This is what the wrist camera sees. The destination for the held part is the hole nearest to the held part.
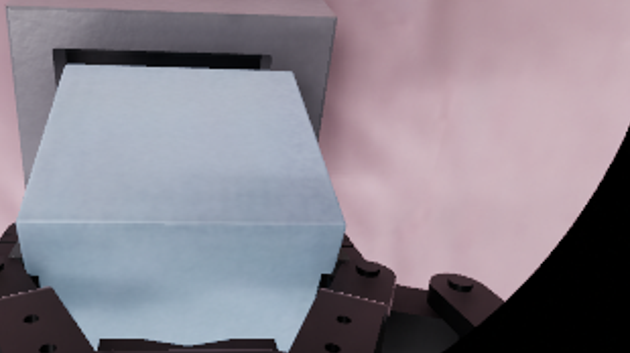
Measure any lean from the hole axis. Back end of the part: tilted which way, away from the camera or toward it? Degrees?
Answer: Away from the camera, 7°

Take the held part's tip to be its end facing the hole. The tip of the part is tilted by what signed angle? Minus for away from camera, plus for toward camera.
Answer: +7°

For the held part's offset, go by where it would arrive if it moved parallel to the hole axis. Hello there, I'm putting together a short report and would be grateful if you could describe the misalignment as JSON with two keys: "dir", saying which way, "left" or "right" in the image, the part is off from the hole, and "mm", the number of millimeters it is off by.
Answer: {"dir": "right", "mm": 5.2}
